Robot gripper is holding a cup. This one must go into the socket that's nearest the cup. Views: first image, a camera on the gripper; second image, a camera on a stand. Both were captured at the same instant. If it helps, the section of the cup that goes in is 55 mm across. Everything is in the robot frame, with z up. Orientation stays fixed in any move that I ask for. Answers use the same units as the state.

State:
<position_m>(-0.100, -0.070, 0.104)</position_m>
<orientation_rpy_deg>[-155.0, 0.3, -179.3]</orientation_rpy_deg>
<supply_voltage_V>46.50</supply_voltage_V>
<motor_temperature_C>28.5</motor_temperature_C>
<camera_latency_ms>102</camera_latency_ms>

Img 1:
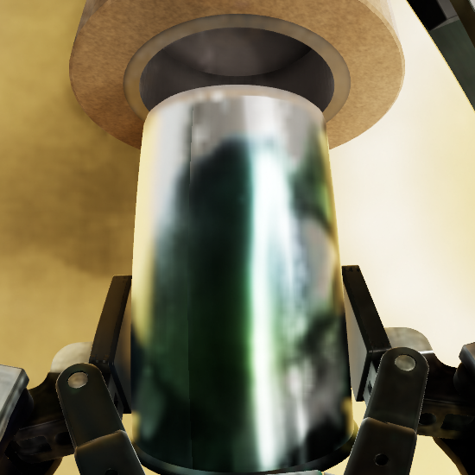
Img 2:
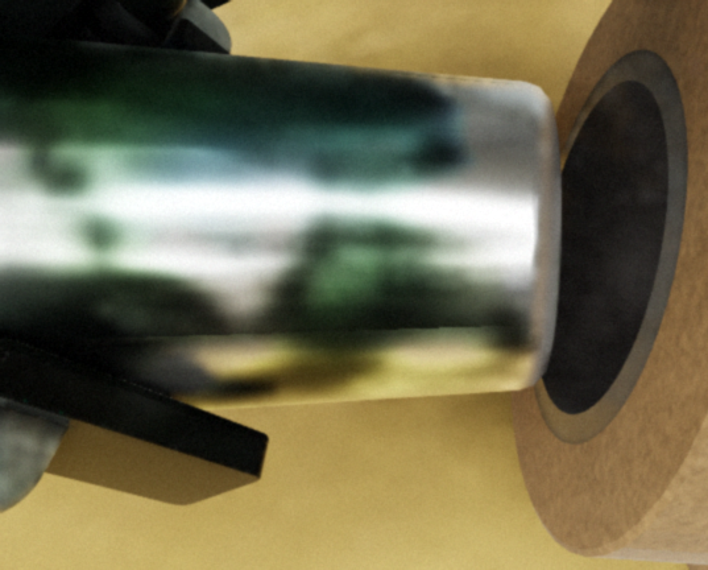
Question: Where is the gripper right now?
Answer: (-0.100, -0.070, 0.104)
